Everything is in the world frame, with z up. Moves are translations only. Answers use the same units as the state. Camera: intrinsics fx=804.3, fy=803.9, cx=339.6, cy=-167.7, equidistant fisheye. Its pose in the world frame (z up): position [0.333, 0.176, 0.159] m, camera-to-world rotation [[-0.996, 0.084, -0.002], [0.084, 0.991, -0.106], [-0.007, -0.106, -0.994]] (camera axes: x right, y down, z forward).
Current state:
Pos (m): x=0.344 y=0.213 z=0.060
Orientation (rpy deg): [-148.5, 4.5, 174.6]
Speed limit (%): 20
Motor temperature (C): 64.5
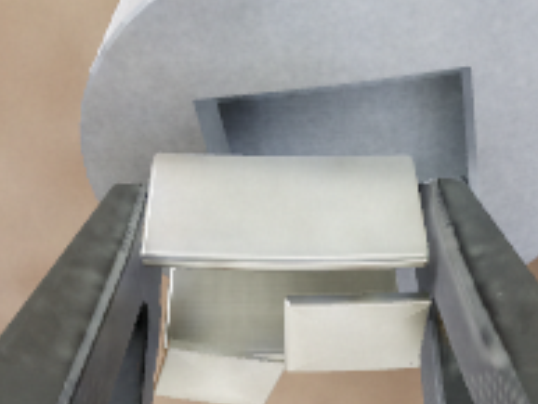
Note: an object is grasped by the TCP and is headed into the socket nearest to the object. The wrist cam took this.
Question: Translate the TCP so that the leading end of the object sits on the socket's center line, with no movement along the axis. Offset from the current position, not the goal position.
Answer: x=-0.009 y=0.001 z=-0.001
